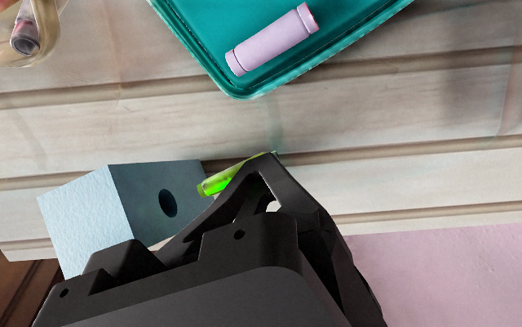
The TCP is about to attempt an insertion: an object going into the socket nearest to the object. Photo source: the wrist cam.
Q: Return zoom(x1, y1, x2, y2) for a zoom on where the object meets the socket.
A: zoom(130, 150, 260, 280)
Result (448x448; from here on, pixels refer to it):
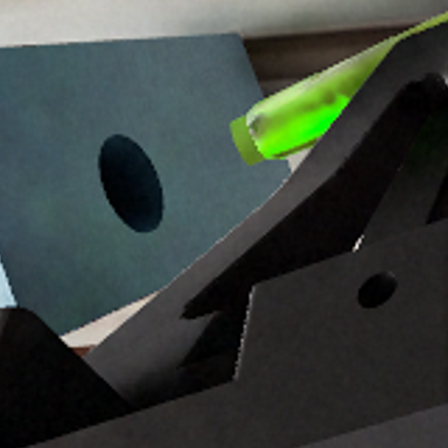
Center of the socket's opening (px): [132, 183]
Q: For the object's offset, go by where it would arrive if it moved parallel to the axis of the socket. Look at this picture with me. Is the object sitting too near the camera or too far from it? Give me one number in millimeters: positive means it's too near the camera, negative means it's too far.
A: -6.3 mm
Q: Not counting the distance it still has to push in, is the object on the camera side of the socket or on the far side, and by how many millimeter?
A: On the far side, 6.3 mm.
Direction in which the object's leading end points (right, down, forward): [-0.92, 0.39, 0.09]
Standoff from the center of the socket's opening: 14.8 mm
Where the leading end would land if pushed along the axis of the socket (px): [154, 179]
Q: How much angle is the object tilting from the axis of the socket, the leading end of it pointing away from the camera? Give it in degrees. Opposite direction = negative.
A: -9.5
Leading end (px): [240, 143]
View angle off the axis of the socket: 60.4 degrees
